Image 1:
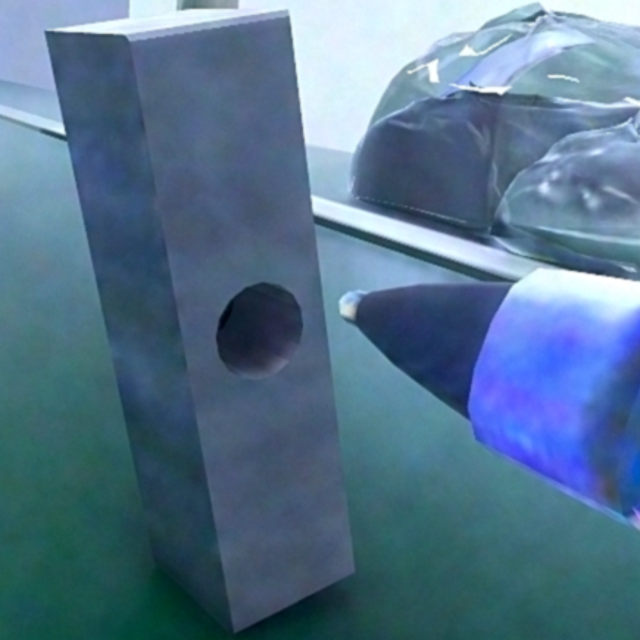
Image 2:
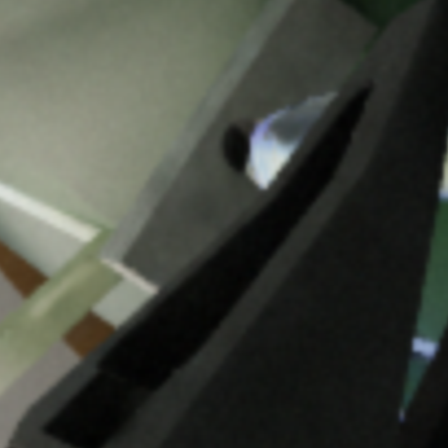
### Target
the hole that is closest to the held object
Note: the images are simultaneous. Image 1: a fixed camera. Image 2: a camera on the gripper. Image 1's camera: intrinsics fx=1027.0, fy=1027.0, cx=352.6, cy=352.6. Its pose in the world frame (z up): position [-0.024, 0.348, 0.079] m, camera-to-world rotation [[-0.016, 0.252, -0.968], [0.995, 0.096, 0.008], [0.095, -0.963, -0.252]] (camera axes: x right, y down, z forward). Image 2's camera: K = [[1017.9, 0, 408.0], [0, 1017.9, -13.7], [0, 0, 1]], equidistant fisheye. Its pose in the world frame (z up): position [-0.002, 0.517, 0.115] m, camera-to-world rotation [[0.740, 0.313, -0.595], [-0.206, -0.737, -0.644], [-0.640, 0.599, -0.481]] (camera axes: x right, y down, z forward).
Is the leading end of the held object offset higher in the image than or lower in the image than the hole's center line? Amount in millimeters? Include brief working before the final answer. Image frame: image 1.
Leading end at [346, 304], hole at [260, 331]
Gap along the axis ≈ 20.3 mm
Pushed straight in, it lands at [262, 272]
Its miss has a component of 55.3 px toward the top of the picture
Scale that way ≈ 7.02 px/mm
Offset = 55.3 / 7.02 = 7.9 mm
Final answer: 7.9 mm higher

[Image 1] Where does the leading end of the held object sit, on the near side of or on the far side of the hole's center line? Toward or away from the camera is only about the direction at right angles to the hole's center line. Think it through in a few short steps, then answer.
Image 1: leading end at [346, 304], hole at [260, 331]
Image 2: leading end at [252, 167], hole at [249, 145]
Let g be the gap along the axis, d the offset away from image 1's camera, and s the offset downward in image 1
s ≈ -7.9 mm
In image 1 it looks 8.2 mm out along the axis: 0.57 g + 0.82 d + 0.04 s = 8.2
In image 2 it looks 5.0 mm across the axis (down is positive): -0.98 d - 0.18 s = 5.0
Solving: g = 20.2 mm, d = -3.7 mm
Final answer: Near side

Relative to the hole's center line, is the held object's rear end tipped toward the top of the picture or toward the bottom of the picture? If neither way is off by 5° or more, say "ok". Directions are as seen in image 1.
ok
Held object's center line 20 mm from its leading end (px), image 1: [455, 340]
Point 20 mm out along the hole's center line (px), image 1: [341, 369]
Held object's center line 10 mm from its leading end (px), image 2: [266, 165]
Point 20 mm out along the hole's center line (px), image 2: [277, 141]
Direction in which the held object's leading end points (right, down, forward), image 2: [-0.43, 0.20, 0.88]
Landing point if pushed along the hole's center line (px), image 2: [226, 169]

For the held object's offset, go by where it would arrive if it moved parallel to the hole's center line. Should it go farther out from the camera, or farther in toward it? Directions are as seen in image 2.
Farther out from the camera, 6.9 mm.

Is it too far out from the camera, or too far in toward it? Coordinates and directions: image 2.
Too far in toward the camera, 6.9 mm.

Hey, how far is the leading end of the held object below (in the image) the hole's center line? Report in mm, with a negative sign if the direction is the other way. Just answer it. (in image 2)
5.2

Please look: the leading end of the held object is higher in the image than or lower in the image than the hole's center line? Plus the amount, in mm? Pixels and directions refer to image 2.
5.2 mm lower
